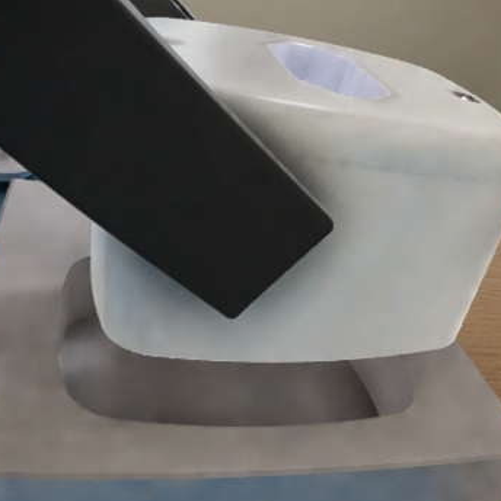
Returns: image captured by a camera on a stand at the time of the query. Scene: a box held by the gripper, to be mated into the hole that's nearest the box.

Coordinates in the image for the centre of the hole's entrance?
(233, 329)
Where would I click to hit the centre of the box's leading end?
(271, 276)
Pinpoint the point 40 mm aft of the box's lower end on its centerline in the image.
(314, 102)
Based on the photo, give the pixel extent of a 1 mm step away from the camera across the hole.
2.5
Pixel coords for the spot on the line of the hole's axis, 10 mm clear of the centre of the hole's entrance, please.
(242, 292)
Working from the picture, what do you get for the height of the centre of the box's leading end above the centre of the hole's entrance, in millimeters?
15.0 mm
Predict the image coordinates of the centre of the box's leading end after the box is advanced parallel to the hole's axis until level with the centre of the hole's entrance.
(256, 331)
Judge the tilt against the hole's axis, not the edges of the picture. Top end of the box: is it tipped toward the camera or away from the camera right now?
toward
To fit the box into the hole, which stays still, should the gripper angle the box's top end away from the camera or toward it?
Angle the top end 2 degrees away from the camera.
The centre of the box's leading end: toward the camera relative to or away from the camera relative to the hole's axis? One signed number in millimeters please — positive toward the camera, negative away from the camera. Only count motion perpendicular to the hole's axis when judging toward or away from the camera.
-1.5
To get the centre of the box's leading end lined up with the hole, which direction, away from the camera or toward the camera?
toward
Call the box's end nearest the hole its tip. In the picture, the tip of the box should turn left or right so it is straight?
left
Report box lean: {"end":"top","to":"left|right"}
{"end":"top","to":"left"}
